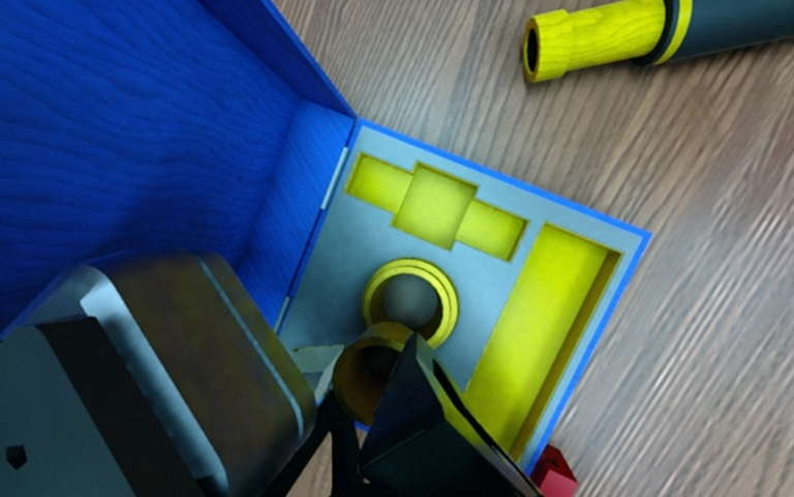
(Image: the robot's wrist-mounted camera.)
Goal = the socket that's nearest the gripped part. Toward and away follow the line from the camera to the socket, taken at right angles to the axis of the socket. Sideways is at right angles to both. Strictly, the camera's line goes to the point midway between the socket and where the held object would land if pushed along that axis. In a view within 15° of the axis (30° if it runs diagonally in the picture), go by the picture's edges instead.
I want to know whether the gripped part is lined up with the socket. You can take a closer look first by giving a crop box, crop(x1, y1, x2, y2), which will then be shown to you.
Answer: crop(260, 230, 510, 480)
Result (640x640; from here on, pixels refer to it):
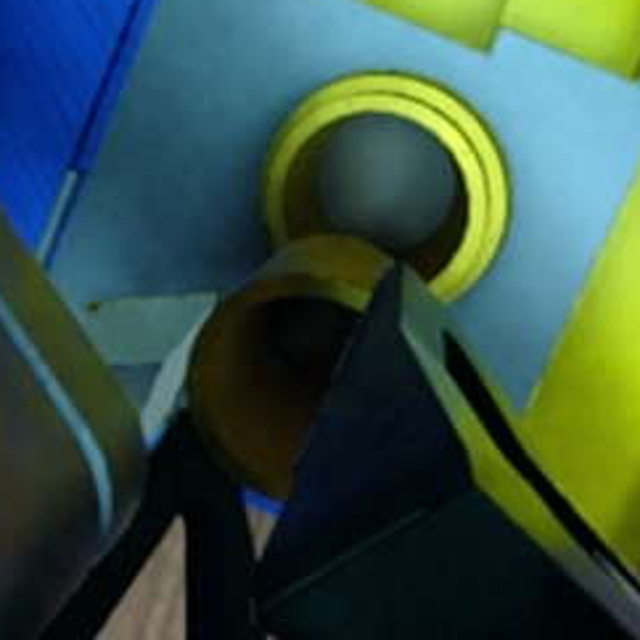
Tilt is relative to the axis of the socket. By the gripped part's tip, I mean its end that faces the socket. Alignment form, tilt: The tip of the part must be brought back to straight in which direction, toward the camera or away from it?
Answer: The tip must be brought back 5° away from the camera.
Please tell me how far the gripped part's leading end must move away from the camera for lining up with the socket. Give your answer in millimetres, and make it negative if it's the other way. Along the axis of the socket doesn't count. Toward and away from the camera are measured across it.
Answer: -19.0
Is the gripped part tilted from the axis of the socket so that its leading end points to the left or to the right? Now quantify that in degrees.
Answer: 2 degrees left
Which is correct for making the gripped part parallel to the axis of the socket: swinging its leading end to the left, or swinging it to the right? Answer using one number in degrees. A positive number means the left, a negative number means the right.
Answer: -2
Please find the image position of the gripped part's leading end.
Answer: (335, 313)
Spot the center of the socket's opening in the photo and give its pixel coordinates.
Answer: (374, 204)
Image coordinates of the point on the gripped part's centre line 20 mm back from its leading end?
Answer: (318, 364)
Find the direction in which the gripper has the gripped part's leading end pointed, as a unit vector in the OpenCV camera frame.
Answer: [0.13, -0.14, 0.98]
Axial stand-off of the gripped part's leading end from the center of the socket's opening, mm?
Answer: 19.5 mm
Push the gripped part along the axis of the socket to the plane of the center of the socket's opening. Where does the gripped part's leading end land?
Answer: (348, 281)
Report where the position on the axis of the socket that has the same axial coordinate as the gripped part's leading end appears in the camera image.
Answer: (364, 227)
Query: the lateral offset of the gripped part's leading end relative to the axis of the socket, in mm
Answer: 19.0
